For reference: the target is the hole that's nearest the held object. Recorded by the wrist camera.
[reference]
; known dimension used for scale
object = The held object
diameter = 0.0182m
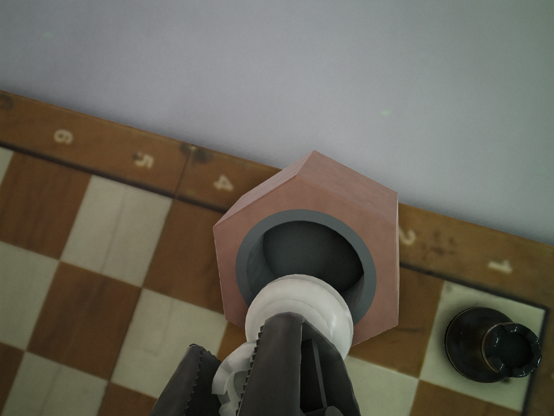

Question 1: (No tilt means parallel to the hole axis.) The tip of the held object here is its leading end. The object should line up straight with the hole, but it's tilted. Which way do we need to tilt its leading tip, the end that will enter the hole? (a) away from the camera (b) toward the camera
b
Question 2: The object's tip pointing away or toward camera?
away
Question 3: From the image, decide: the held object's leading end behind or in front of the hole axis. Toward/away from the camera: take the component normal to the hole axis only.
Behind
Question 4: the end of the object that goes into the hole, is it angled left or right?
right
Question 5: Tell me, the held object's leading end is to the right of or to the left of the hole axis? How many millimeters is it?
2.6 mm right
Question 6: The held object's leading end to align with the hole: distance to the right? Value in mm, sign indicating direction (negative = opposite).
-2.6
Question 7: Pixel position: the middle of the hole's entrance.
[304, 276]
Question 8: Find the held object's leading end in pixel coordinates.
[302, 324]
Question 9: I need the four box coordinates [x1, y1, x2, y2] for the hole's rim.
[246, 220, 364, 329]
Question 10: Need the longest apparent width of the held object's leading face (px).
107
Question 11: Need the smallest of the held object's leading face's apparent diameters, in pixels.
95
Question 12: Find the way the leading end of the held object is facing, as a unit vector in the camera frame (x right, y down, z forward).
[0.30, -0.15, 0.94]
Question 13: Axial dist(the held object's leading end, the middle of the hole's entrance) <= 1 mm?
No
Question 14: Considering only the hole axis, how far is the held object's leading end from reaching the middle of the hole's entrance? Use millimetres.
11.7 mm
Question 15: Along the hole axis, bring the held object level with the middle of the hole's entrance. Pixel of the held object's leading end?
[312, 292]
